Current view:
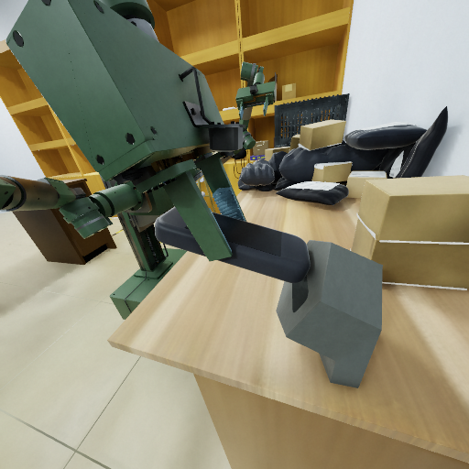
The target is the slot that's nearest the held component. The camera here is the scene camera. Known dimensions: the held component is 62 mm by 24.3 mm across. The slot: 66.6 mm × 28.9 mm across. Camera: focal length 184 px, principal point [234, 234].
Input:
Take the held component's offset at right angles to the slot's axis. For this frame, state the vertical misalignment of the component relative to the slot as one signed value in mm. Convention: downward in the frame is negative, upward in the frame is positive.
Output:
+23 mm

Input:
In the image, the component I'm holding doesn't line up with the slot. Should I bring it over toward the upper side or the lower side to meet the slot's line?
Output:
lower

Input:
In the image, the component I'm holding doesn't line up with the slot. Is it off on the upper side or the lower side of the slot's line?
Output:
upper

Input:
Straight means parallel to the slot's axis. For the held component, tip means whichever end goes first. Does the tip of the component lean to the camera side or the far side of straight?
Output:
It leans to the camera side, by 4°.

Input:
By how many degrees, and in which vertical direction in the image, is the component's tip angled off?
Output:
8° up

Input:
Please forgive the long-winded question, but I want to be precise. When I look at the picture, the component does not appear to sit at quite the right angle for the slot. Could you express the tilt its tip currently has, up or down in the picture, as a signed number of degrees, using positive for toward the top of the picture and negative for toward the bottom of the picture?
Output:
+8°

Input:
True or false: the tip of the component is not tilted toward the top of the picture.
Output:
False
